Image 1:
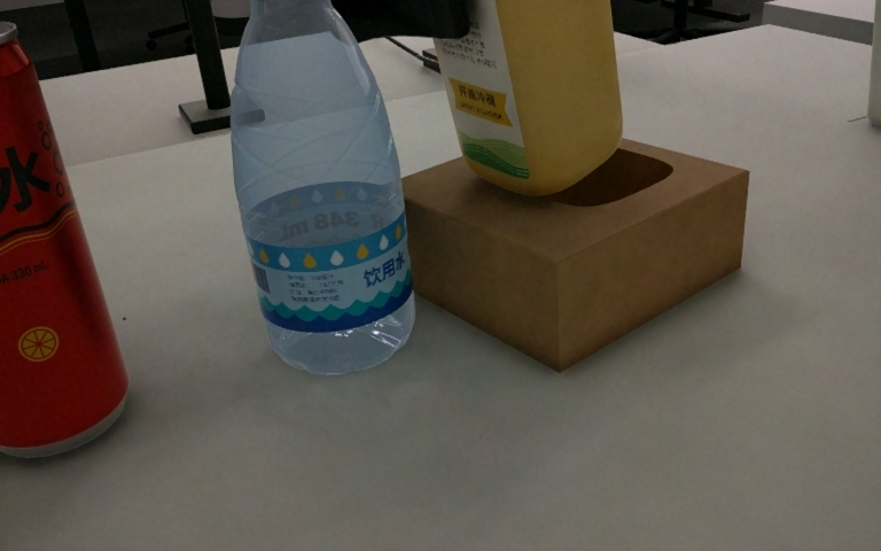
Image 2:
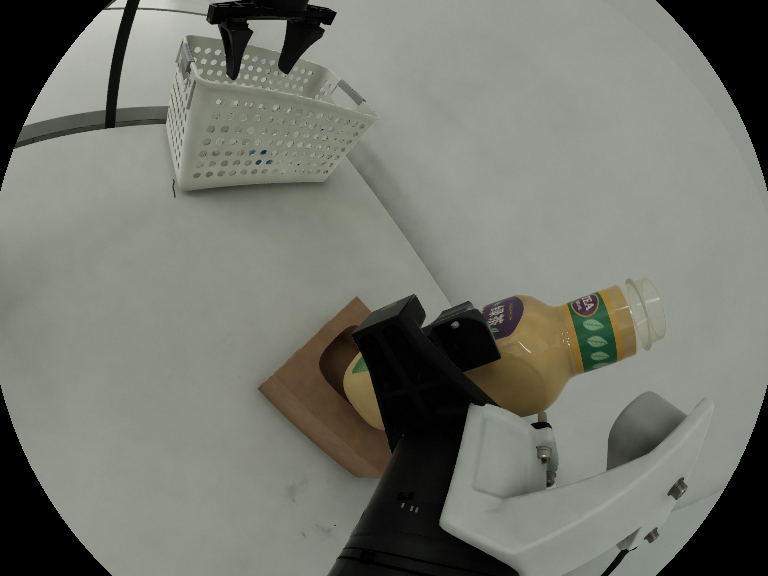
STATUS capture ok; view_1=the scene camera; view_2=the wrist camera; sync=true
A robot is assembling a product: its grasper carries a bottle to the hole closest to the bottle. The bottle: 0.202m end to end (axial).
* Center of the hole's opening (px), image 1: (584, 171)
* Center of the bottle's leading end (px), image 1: (544, 155)
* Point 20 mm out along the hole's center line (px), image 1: (584, 129)
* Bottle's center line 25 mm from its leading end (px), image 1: (535, 107)
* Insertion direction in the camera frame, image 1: [0.08, 0.88, 0.46]
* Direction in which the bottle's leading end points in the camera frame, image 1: [0.23, 0.76, 0.61]
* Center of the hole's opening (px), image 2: (362, 367)
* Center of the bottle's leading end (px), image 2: (373, 385)
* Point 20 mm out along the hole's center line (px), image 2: (375, 360)
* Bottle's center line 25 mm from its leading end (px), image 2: (398, 381)
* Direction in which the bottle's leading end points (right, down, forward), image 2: [-0.76, 0.33, 0.56]
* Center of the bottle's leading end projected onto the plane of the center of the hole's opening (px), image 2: (367, 388)
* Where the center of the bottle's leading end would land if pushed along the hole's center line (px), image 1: (544, 174)

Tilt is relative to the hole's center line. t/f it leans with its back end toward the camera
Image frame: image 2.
false

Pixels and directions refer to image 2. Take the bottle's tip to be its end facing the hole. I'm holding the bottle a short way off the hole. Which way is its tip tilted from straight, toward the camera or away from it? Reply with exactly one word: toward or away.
toward

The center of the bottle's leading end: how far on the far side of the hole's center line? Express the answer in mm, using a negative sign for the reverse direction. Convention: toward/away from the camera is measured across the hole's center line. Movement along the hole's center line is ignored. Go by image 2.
-4.6

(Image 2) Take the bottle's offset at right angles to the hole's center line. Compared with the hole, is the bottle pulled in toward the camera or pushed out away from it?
Pulled in

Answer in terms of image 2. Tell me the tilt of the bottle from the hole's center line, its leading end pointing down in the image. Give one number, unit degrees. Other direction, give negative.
-11

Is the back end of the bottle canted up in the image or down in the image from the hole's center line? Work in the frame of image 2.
Down

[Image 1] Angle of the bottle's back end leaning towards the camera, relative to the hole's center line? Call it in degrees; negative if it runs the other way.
+12

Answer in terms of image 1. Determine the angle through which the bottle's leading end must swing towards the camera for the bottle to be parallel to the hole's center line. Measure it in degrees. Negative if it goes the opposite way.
+12
